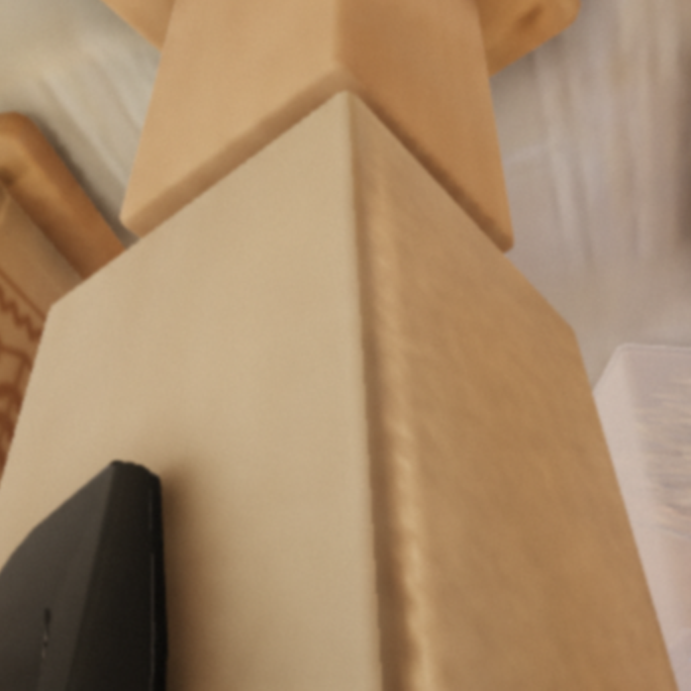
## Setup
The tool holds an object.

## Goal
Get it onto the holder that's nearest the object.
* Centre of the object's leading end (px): (321,320)
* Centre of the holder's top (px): (320,236)
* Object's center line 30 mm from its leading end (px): (326,565)
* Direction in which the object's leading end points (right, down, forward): [-0.05, -0.73, 0.68]
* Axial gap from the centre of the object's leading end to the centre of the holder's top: 4 mm
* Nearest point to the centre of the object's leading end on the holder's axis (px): (319,266)
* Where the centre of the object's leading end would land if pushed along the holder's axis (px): (322,290)

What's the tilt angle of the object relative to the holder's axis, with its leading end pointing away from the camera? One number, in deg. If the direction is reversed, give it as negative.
3

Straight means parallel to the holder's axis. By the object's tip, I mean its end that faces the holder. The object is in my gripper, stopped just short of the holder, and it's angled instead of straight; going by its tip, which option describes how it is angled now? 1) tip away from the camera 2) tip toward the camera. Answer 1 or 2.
1

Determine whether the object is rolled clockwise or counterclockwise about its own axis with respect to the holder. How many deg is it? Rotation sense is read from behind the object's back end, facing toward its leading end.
Clockwise, 1°

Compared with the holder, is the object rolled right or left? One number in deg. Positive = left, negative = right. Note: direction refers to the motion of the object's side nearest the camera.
-1

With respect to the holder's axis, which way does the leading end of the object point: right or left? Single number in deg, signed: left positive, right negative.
2

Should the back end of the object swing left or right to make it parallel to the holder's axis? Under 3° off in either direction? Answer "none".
none

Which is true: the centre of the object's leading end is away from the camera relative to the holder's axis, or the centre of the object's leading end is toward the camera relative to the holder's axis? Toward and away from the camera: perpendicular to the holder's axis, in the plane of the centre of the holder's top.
Away

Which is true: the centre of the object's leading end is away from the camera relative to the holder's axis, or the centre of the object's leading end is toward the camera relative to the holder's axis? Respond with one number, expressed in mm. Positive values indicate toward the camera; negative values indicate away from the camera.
-9
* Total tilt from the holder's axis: 4°
